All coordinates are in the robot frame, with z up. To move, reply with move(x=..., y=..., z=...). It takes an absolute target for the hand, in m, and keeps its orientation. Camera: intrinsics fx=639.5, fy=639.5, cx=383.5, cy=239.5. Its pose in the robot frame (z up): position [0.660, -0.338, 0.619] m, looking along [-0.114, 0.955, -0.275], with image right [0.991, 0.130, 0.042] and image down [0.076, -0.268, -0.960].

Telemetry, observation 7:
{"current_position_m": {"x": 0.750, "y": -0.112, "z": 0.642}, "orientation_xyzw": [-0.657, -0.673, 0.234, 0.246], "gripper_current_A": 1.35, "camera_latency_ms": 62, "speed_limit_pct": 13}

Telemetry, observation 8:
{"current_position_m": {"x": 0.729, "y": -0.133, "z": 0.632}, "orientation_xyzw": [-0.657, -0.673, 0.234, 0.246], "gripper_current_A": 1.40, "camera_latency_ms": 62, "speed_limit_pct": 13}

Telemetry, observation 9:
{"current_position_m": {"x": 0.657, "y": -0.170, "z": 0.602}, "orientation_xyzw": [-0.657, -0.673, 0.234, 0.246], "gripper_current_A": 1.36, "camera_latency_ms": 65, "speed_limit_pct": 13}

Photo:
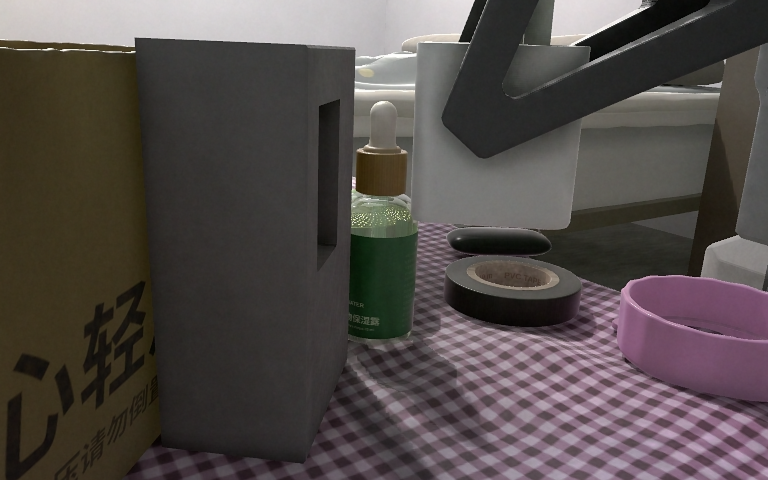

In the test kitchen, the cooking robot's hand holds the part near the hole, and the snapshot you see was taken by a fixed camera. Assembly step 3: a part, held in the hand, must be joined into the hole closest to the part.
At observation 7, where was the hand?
{"x": 0.750, "y": -0.112, "z": 0.642}
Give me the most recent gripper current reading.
1.36 A
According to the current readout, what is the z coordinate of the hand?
0.602
